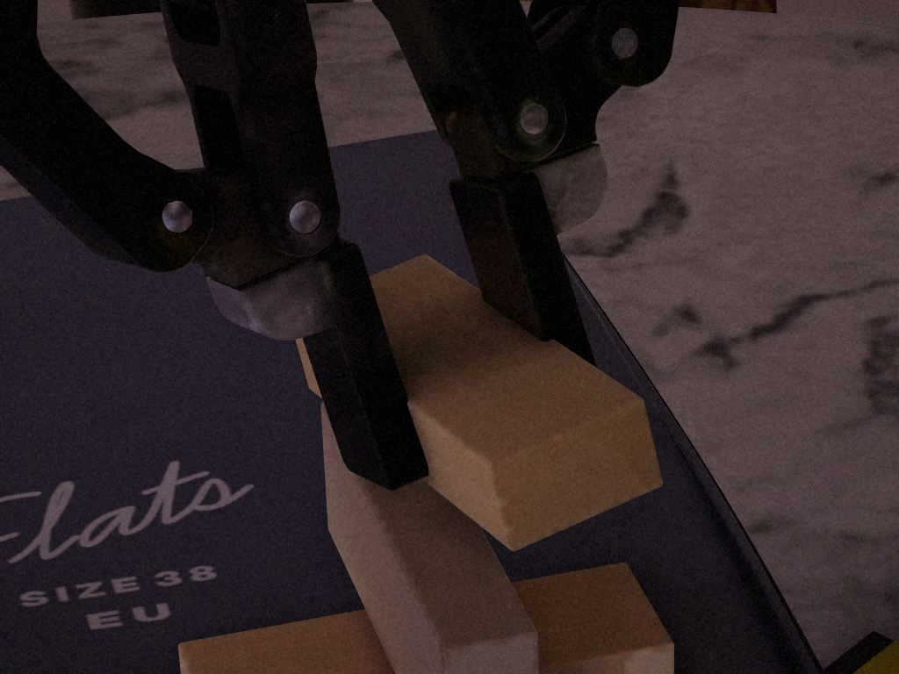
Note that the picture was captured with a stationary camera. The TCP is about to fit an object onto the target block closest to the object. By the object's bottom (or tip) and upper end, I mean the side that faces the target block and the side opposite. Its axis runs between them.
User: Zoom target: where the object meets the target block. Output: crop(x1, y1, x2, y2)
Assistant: crop(180, 144, 710, 674)
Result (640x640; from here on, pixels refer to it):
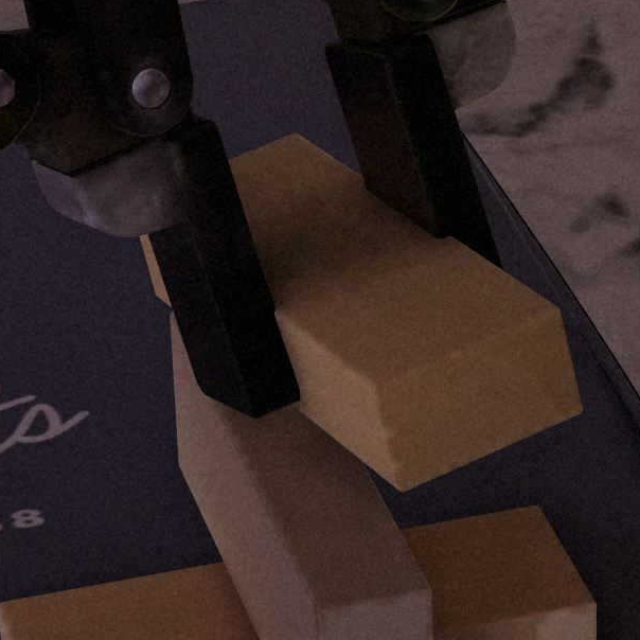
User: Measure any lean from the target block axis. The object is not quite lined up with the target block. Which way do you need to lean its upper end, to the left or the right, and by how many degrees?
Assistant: To the right, 11°
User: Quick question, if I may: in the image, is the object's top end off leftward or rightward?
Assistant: It is off 11° leftward.
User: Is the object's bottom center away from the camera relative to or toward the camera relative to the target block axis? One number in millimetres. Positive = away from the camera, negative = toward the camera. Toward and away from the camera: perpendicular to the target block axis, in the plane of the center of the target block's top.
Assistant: -2.3
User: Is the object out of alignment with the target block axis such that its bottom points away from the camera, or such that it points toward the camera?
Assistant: toward
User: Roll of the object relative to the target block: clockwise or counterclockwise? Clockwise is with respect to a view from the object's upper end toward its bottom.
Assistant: counterclockwise
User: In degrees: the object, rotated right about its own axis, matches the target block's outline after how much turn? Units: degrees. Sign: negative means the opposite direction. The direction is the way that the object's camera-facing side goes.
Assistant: -10
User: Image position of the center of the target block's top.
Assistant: [293, 441]
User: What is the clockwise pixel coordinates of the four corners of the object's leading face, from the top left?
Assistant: [154, 296], [321, 227], [585, 413], [401, 495]
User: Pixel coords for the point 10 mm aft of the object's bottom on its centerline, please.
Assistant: [340, 282]
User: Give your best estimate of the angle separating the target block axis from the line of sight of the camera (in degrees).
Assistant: 57
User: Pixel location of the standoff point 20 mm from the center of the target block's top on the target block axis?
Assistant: [287, 307]
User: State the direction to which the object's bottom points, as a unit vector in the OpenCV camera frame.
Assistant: [0.23, 0.88, 0.42]
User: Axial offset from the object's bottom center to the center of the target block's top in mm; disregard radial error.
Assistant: 14.4 mm
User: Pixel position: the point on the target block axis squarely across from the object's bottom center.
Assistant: [288, 345]
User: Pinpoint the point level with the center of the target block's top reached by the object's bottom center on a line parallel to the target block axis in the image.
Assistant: [362, 447]
